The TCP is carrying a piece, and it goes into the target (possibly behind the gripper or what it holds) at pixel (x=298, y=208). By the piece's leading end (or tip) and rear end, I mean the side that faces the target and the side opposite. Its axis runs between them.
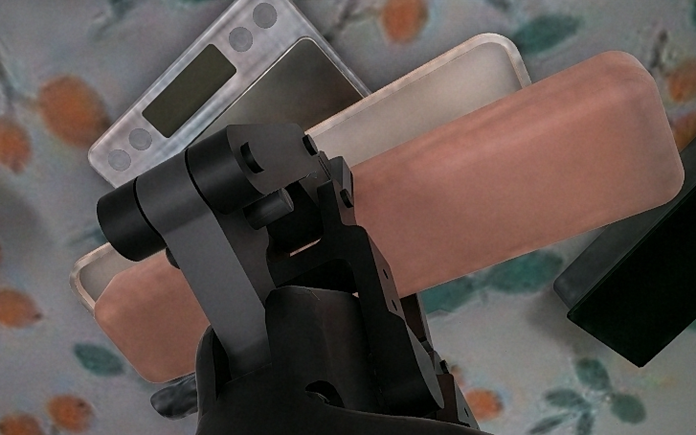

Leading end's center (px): (351, 234)
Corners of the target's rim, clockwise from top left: (65, 276), (502, 31), (545, 136), (130, 353)
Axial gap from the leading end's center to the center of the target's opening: 39.7 mm
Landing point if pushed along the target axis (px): (344, 195)
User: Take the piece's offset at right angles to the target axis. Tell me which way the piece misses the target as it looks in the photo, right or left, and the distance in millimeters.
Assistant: Right, 19.2 millimeters
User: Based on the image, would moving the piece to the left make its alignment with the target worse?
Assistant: No
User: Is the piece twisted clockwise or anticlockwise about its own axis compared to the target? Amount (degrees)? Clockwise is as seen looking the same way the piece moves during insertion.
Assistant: Clockwise, 0.3 degrees
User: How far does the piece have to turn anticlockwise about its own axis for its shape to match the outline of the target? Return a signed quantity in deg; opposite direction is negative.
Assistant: +0.3
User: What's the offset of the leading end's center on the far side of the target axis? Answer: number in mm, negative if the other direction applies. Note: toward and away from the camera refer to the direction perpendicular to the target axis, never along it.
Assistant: -4.2
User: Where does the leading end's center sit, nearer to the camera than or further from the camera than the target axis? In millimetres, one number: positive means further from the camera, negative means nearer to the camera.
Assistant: -4.2
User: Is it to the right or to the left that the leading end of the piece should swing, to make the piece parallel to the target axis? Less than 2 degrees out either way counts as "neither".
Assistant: Left
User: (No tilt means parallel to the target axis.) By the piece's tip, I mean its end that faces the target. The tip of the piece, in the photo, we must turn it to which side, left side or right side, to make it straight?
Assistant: left
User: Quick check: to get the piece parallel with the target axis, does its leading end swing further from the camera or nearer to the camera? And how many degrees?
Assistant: Further, 5.3 degrees
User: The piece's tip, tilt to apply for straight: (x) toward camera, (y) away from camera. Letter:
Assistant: y
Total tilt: 12.5 degrees
